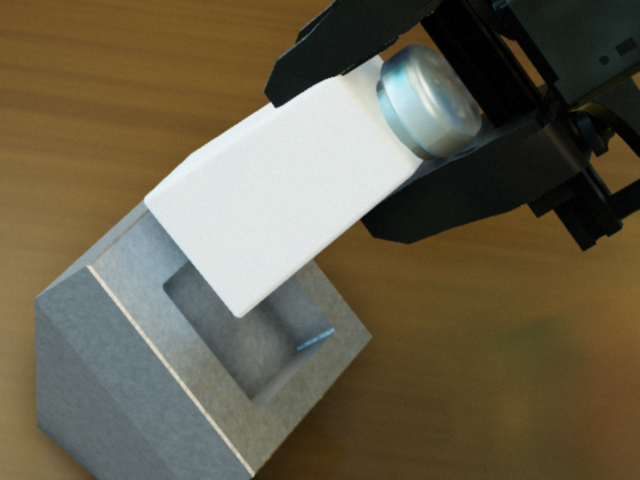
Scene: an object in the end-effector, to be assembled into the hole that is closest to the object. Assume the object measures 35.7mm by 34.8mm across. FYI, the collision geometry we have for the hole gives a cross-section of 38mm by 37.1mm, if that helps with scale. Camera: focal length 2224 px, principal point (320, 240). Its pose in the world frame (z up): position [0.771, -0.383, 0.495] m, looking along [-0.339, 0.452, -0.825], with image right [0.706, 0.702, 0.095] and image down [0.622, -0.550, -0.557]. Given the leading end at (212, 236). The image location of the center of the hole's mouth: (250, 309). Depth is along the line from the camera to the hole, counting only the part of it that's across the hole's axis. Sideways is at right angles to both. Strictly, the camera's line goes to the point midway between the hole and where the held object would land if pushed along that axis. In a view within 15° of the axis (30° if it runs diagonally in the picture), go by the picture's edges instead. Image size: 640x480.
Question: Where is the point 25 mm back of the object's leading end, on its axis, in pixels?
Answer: (292, 178)
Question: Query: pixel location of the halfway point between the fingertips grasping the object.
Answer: (326, 152)
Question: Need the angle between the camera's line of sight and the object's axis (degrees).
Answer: 64
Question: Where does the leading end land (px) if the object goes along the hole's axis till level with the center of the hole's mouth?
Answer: (192, 248)
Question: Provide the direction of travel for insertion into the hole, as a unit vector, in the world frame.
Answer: [-0.45, -0.36, -0.82]
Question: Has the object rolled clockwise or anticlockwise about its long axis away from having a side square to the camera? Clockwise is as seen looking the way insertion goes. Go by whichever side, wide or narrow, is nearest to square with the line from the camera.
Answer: Anticlockwise
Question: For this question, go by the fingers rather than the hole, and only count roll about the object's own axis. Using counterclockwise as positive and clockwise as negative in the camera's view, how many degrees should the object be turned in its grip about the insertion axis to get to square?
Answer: +2°
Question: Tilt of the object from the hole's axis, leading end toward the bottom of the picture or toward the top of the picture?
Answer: Down
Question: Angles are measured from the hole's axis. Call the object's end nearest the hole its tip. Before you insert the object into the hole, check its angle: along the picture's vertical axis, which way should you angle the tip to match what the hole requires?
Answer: Up
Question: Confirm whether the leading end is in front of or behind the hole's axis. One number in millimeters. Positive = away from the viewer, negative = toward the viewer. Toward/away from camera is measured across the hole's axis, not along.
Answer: -6.5
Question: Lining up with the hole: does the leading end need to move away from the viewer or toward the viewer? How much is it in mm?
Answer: 6.5 mm away
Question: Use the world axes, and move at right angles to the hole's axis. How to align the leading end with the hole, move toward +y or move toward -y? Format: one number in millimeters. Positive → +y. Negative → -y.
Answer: 3.9
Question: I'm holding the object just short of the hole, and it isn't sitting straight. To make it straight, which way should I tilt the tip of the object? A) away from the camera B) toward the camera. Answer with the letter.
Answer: A
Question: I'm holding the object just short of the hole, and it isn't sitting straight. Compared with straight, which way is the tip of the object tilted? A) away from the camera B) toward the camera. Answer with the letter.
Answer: B
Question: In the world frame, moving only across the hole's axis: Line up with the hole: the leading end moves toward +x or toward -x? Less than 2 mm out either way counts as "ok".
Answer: +x
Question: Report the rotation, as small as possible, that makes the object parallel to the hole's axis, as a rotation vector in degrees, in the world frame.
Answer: [15, 2, -9]
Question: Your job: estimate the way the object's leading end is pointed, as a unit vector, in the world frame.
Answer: [-0.34, -0.63, -0.70]
